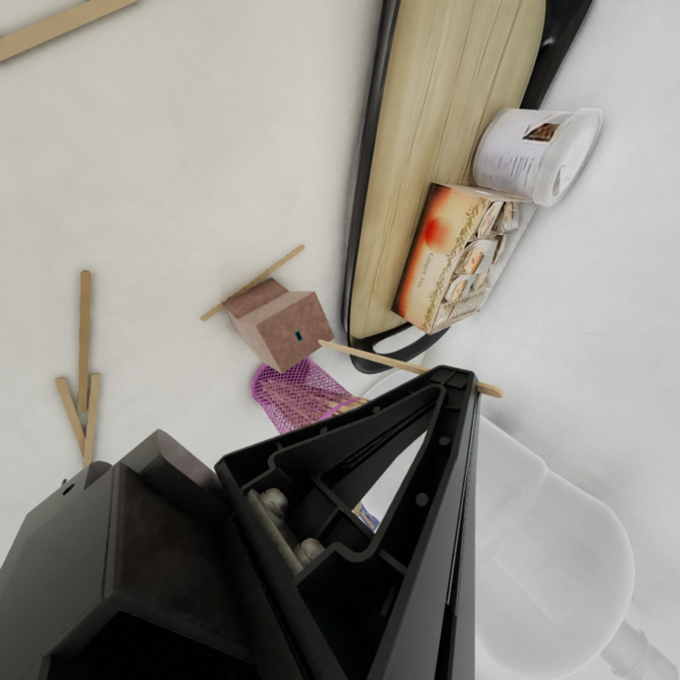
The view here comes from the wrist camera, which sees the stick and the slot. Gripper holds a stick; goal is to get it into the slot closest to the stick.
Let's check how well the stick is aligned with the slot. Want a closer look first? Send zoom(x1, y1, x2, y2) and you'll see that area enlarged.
zoom(270, 300, 370, 400)
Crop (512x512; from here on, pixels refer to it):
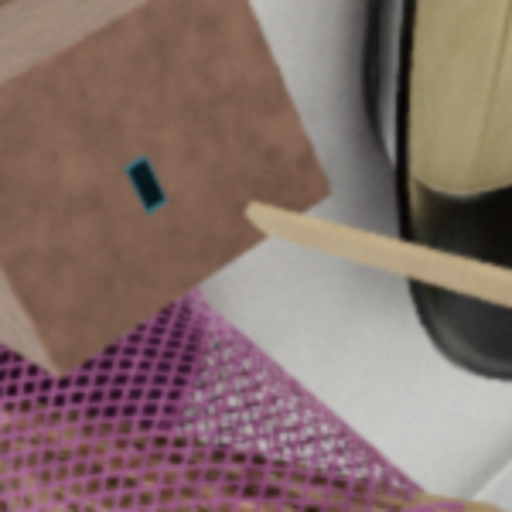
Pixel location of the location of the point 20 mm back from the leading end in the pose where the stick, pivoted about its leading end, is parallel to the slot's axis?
[346, 244]
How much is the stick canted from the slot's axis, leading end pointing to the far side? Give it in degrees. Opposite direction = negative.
-1
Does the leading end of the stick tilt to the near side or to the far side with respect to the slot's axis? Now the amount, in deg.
1° to the near side
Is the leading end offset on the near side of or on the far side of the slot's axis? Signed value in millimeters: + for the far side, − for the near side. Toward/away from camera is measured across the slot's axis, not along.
-0.3
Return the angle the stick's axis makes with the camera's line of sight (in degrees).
32
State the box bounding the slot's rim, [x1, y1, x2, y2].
[127, 159, 164, 210]
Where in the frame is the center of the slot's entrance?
[146, 184]
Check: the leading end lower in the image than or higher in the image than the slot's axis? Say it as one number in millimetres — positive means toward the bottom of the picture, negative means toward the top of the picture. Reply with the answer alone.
0.0
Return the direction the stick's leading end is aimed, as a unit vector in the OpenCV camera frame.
[-0.57, -0.14, 0.81]
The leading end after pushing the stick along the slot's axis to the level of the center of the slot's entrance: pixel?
[144, 184]
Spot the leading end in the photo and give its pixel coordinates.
[254, 216]
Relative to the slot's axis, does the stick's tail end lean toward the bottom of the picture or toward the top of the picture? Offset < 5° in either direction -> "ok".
ok
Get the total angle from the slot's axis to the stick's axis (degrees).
1
